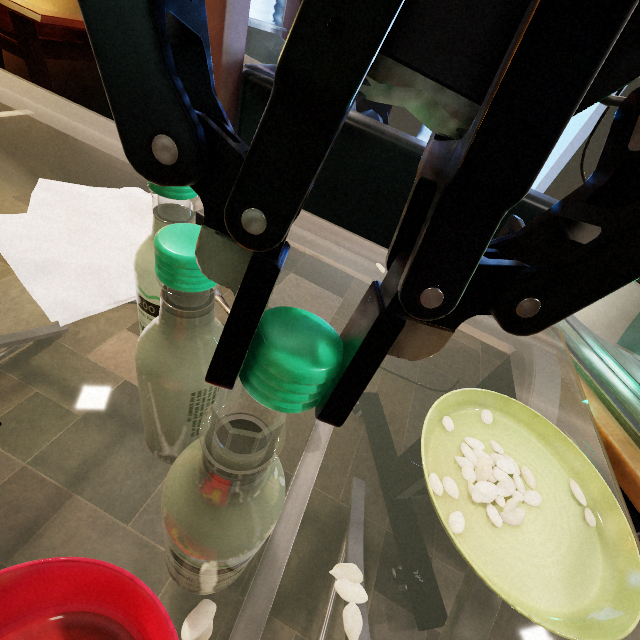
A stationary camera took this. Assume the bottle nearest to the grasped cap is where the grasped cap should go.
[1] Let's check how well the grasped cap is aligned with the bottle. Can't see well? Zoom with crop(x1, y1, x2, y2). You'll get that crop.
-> crop(160, 250, 390, 480)
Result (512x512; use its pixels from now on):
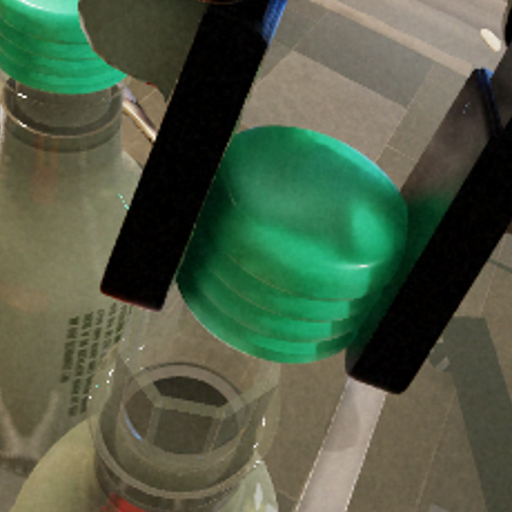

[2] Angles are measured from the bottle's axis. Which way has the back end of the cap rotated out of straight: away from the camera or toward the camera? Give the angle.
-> Away from the camera, 8.5°

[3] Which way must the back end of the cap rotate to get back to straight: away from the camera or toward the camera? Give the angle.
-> Toward the camera, 8.5°

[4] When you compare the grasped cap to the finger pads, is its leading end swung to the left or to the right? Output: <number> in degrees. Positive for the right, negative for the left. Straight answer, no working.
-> -0.5

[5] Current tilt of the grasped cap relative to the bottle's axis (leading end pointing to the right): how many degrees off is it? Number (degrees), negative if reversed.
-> -4.9

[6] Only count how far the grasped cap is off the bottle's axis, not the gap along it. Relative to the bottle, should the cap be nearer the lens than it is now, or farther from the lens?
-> Nearer

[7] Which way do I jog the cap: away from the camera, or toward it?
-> toward
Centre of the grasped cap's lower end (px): [271, 282]
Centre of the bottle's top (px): [206, 339]
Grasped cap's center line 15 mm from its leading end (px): [313, 199]
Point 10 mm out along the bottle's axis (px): [219, 292]
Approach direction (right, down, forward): [-0.29, 0.69, 0.66]
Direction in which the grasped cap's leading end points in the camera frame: [-0.39, 0.75, 0.53]
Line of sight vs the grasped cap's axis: 45.9 degrees
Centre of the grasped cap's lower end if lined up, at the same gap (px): [209, 327]
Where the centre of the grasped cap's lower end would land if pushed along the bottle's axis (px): [267, 294]
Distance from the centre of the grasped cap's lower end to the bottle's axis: 0.011 m
